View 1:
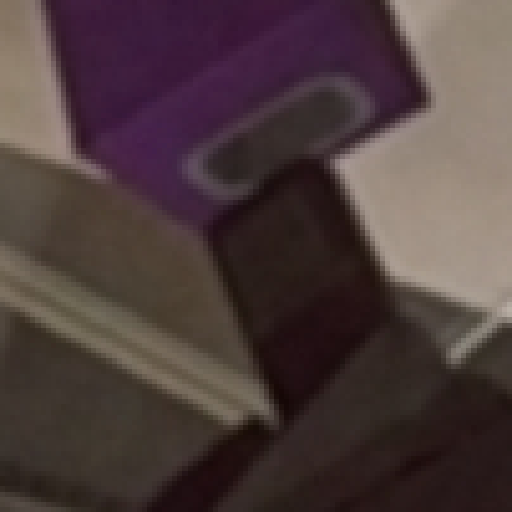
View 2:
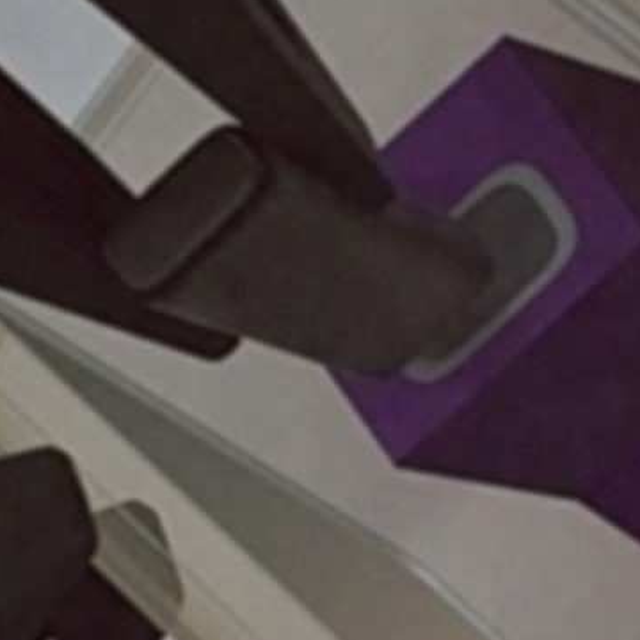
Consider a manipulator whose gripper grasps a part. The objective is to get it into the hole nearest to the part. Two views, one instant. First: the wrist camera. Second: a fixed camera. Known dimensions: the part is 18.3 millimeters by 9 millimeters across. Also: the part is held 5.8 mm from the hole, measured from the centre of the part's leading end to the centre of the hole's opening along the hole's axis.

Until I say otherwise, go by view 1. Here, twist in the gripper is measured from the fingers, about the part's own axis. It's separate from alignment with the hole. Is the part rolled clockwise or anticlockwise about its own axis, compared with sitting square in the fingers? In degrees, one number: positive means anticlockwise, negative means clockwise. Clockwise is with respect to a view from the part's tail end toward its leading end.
0
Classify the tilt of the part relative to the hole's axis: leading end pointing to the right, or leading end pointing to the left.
Left
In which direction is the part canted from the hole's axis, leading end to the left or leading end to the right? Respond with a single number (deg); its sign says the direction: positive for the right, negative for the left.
-5
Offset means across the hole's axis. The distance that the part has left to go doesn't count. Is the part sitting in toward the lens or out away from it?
out
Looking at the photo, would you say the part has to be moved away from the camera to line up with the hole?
No
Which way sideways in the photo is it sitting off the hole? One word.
left
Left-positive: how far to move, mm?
-3.6 mm
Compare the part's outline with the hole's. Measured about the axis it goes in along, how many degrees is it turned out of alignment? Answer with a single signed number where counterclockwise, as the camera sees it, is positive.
+2 degrees
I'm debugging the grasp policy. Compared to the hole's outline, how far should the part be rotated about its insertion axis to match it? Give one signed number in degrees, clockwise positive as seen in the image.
2°
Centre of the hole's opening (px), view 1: (278, 139)
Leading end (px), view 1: (266, 197)
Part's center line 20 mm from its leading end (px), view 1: (325, 332)
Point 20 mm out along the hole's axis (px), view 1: (324, 276)
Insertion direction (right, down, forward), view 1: [-0.27, -0.87, 0.40]
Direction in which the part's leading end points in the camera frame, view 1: [-0.35, -0.84, 0.41]
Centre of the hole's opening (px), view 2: (471, 272)
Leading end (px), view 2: (420, 303)
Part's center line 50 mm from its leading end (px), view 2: (219, 224)
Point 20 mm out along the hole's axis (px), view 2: (380, 249)
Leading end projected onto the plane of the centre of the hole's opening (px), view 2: (446, 309)
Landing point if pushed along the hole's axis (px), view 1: (254, 159)
